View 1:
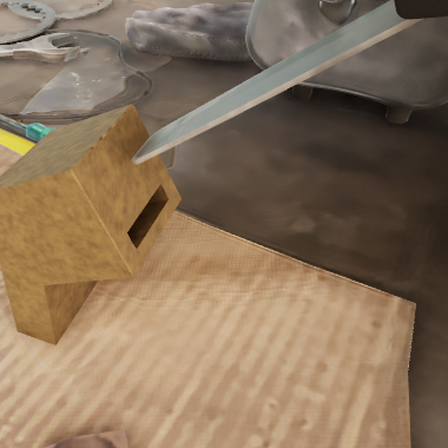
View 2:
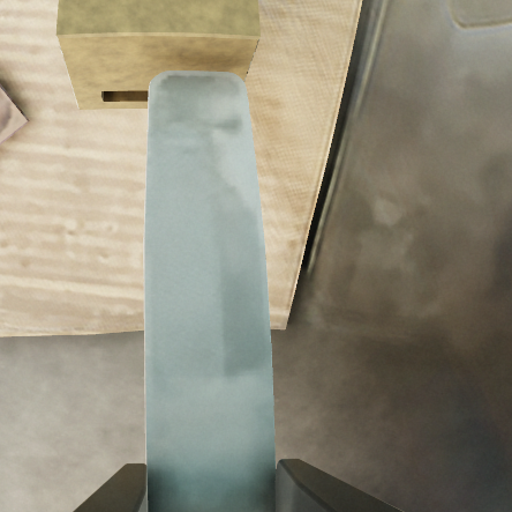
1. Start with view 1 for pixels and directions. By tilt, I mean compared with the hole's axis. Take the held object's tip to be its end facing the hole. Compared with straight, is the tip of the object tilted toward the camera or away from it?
The tip is tilted 4.6° away from the camera.

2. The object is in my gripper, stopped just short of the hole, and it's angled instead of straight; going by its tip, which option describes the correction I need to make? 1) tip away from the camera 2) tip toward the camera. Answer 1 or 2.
2

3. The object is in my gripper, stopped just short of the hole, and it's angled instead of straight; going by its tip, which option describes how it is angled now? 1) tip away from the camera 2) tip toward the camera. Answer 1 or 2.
1

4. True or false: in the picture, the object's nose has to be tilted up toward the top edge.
True

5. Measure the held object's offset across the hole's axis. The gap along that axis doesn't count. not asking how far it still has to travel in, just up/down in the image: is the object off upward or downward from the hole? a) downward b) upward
b

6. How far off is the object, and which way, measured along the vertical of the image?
22.6 mm toward the top
